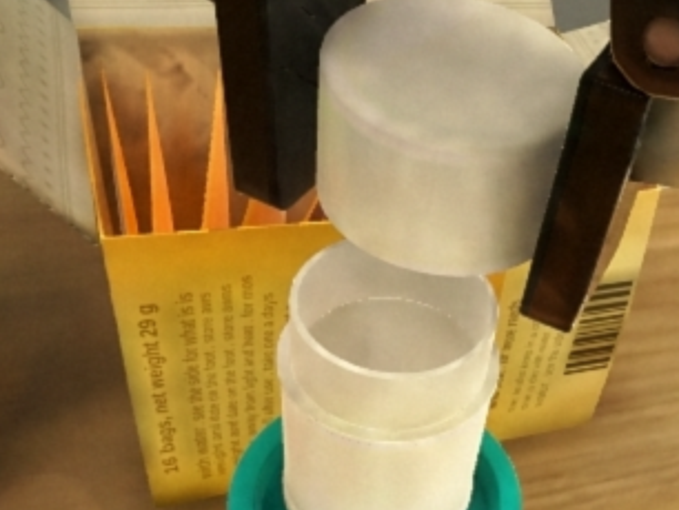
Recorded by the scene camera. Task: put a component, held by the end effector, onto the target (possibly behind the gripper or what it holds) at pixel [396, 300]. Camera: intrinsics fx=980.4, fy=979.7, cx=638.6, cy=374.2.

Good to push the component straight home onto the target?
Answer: Not yet. Shift the component 5.1 mm left and 1.6 mm toward the camera. Then push it straight on.
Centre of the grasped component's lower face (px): (444, 191)
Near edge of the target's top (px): (387, 376)
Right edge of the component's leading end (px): (565, 208)
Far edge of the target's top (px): (404, 233)
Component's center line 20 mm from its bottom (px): (461, 60)
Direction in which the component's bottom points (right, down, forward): [-0.24, 0.65, 0.72]
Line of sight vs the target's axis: 45.5°

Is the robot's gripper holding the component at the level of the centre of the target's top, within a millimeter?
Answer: No
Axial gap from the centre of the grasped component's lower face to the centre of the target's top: 19.6 mm
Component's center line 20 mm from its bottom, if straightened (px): (460, 58)
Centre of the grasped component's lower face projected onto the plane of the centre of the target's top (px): (432, 296)
